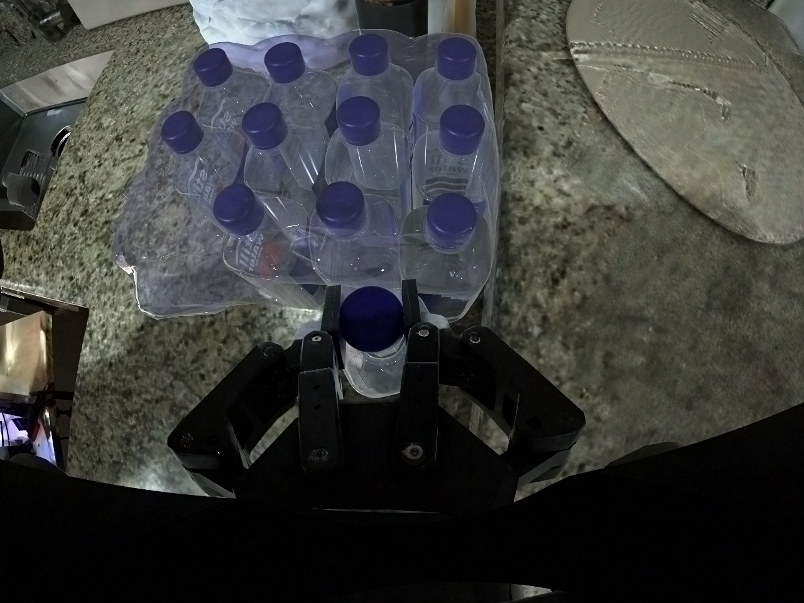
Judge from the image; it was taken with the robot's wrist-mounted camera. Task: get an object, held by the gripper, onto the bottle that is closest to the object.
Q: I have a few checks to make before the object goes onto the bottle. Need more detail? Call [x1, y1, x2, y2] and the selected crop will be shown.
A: [320, 260, 420, 360]
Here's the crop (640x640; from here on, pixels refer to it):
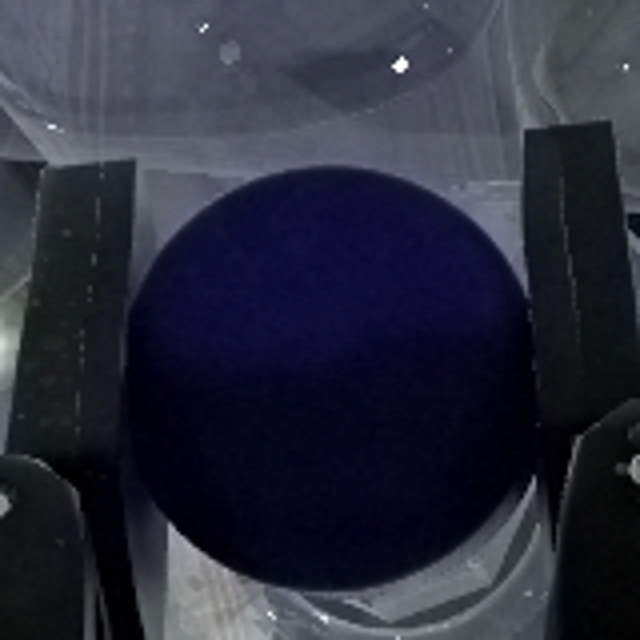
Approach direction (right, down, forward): [0.03, 0.21, 0.98]
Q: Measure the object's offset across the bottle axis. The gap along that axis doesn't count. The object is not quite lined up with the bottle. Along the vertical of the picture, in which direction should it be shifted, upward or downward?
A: Downward
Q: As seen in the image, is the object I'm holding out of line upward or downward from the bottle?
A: upward
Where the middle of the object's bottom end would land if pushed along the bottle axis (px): (368, 427)
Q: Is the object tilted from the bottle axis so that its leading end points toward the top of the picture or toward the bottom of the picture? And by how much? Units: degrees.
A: Up, 3 degrees
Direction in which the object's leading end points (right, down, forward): [0.03, 0.15, 0.99]
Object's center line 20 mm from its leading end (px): (322, 371)
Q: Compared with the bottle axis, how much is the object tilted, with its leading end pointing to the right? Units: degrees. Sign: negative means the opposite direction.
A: 0
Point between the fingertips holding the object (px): (339, 256)
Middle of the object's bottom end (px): (352, 401)
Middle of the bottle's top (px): (378, 455)
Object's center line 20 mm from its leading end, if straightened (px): (323, 355)
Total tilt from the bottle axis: 3 degrees
